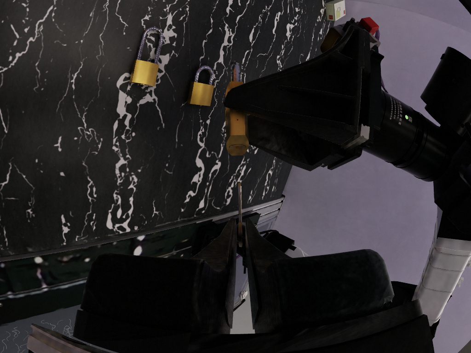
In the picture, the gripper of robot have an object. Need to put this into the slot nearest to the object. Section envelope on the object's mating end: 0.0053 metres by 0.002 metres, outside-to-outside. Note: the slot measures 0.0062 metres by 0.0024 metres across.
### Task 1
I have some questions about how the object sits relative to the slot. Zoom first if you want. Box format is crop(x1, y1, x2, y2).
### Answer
crop(150, 110, 270, 230)
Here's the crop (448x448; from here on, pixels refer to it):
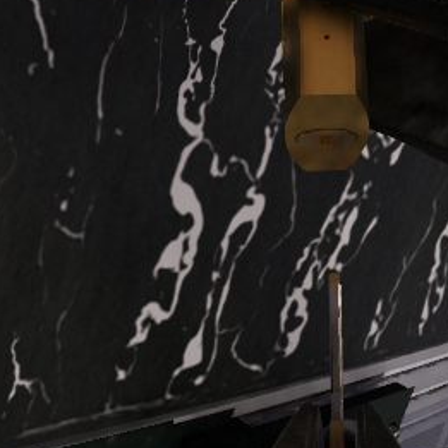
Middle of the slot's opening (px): (326, 139)
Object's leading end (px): (334, 273)
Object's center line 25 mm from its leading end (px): (337, 417)
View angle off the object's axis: 88°
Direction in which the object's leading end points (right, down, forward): [-0.02, -1.00, 0.07]
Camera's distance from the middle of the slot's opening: 15.4 cm
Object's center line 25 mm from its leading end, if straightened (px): (338, 418)
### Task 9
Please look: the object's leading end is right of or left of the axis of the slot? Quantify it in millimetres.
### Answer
Right, 0.6 mm
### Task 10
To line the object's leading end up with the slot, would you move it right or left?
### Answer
Left
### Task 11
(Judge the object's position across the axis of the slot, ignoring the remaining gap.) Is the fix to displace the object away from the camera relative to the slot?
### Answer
Yes
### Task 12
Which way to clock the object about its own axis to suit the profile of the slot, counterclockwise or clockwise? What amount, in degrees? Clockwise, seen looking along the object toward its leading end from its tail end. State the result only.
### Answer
Clockwise, 4°
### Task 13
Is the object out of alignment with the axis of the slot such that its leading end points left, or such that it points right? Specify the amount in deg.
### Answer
Right, 1°
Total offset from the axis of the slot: 6.7 mm
